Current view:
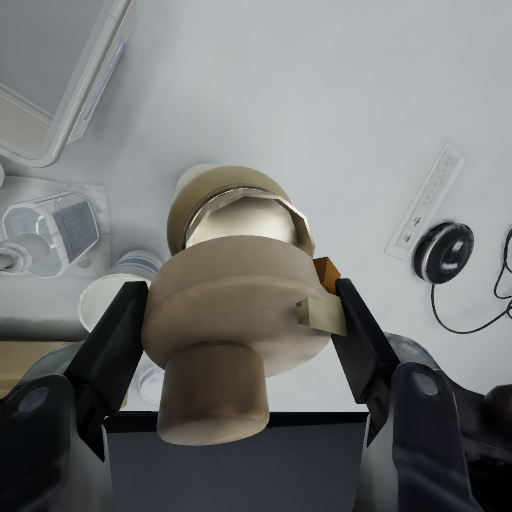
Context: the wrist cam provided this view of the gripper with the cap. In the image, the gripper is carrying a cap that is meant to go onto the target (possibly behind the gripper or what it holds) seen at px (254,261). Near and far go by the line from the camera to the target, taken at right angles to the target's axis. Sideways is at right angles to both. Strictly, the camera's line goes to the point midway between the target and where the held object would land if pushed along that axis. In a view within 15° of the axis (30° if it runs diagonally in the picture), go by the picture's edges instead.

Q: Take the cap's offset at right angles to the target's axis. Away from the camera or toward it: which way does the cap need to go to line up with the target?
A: toward

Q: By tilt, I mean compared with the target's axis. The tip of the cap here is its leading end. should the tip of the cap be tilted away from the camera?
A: yes

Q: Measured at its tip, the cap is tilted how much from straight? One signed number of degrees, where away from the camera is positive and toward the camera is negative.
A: -14.4°

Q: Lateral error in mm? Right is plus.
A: -14.9 mm

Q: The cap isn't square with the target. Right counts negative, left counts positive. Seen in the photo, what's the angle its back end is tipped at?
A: 15.8°

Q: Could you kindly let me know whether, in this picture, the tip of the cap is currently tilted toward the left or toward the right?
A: The tip is tilted toward the right.

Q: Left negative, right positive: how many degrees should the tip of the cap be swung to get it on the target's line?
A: -15.8°
